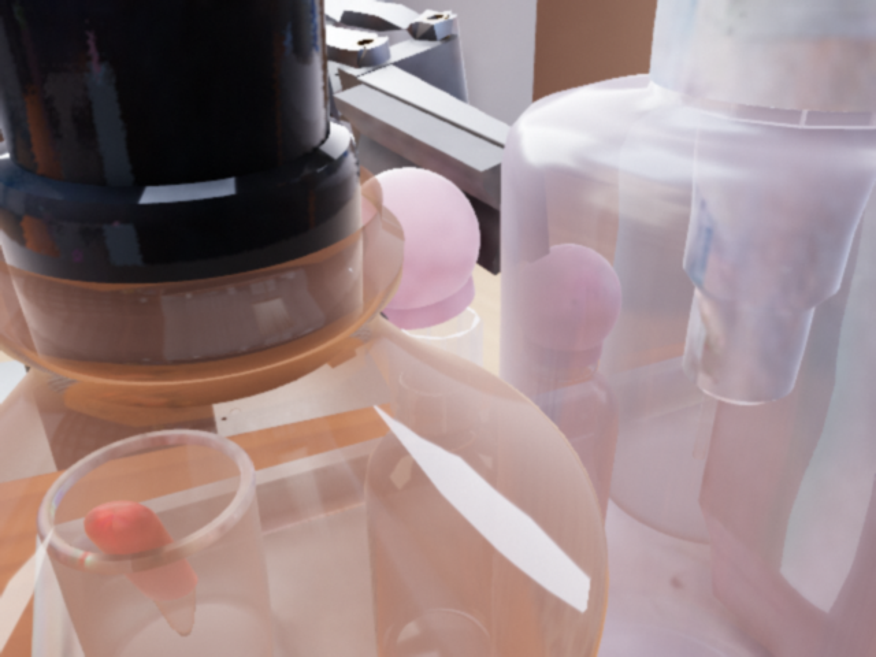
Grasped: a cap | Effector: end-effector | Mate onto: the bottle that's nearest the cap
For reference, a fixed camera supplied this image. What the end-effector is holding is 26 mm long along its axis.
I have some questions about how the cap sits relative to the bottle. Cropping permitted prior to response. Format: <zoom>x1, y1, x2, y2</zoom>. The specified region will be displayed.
<zoom>250, 100, 530, 380</zoom>
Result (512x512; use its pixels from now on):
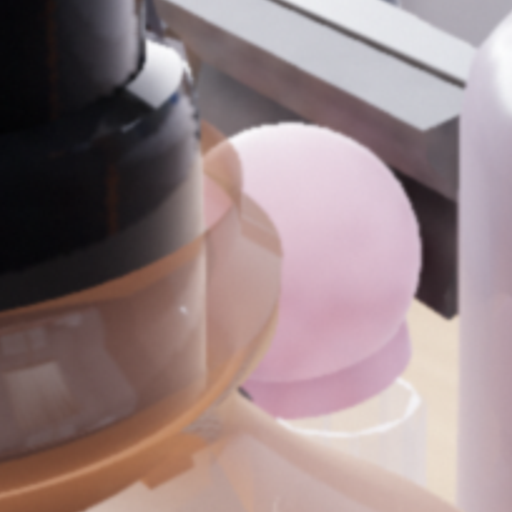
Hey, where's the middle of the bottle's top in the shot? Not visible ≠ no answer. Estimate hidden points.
(338, 399)
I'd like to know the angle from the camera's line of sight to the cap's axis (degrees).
60°
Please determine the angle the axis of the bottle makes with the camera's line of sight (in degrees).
64°
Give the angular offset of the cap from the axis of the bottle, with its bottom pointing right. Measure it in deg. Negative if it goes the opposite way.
12
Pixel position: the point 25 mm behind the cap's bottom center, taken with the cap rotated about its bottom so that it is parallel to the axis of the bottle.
(315, 128)
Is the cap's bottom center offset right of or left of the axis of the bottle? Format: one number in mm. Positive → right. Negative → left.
-1.8
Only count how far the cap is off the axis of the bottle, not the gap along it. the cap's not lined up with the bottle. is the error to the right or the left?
to the left
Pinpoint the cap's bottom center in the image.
(320, 367)
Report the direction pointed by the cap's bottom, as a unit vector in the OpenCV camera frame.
[0.22, 0.82, 0.53]
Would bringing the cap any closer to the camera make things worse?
Yes
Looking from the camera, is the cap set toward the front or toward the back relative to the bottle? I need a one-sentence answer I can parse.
It is set toward the front.
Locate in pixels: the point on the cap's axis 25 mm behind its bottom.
(259, 142)
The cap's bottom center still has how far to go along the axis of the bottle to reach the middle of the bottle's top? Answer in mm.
4.3 mm
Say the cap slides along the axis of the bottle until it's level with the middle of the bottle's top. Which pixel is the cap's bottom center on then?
(321, 404)
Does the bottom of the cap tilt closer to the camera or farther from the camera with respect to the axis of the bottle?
farther
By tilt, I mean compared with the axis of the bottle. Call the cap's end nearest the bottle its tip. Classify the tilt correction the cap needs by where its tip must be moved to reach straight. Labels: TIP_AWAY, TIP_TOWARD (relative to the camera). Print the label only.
TIP_TOWARD
